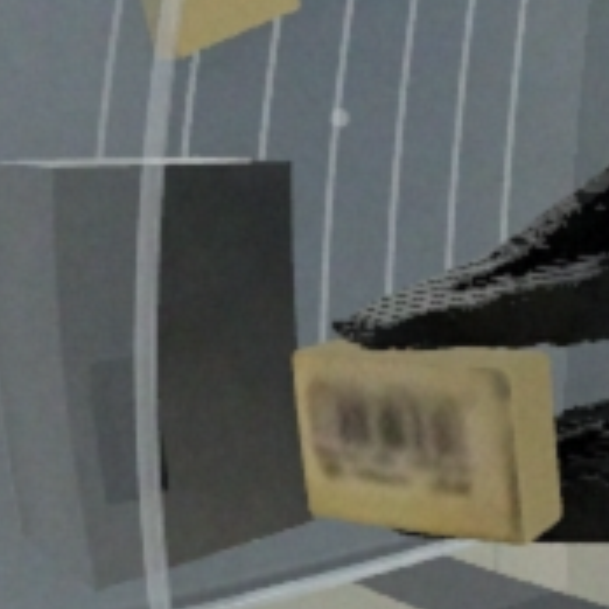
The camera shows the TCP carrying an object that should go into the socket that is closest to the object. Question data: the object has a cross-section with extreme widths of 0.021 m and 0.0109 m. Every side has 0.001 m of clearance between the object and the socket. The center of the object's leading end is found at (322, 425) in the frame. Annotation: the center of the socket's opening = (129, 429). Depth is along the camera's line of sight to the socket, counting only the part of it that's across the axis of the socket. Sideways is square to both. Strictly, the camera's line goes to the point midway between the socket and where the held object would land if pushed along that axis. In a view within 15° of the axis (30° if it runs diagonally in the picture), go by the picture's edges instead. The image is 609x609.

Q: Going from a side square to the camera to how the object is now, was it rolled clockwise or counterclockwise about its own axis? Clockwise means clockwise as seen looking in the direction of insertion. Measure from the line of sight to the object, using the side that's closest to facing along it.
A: counterclockwise
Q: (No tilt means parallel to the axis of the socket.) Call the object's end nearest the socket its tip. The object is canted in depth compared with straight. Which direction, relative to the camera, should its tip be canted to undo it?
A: Away from the camera
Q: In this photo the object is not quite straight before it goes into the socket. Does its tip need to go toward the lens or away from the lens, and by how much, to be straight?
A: Away from the lens, 12.9°
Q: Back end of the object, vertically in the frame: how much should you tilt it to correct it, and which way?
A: 8.6°, down
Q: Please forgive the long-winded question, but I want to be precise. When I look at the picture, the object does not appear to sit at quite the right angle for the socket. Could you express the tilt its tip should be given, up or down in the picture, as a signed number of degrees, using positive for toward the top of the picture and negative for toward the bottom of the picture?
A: +8.6°
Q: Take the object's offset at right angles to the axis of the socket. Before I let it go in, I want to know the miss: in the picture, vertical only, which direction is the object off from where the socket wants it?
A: Up
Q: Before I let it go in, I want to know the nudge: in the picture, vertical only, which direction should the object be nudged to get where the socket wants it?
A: Down
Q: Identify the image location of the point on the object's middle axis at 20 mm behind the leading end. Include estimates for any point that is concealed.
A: (451, 440)
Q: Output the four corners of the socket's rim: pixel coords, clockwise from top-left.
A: (88, 363), (154, 352), (170, 490), (106, 507)
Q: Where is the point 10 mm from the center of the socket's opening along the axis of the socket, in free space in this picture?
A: (156, 442)
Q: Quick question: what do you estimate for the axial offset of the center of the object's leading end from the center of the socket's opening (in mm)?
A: 53
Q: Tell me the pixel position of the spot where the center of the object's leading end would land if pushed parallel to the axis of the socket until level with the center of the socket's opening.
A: (139, 363)
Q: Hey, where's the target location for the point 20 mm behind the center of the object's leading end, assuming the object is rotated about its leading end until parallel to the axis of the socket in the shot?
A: (423, 456)
